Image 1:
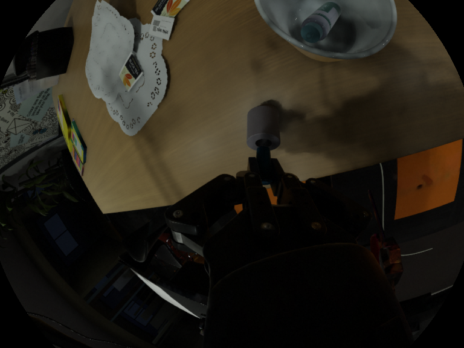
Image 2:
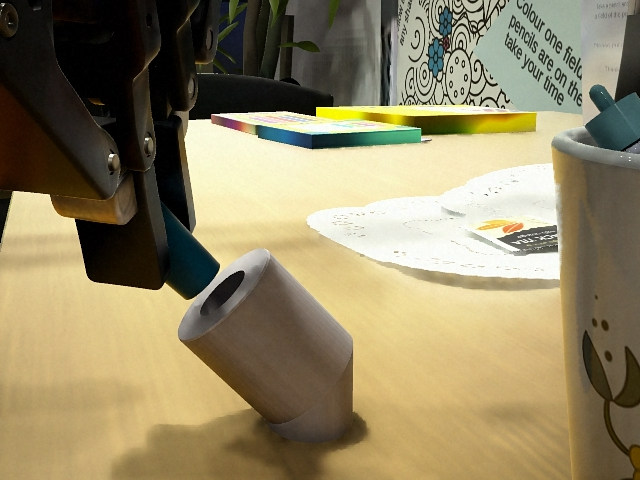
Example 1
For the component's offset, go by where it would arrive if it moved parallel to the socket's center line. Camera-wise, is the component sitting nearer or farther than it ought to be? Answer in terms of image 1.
farther
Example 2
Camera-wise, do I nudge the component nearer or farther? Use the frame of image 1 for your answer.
nearer
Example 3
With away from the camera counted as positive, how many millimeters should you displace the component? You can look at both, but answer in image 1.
-2.0 mm
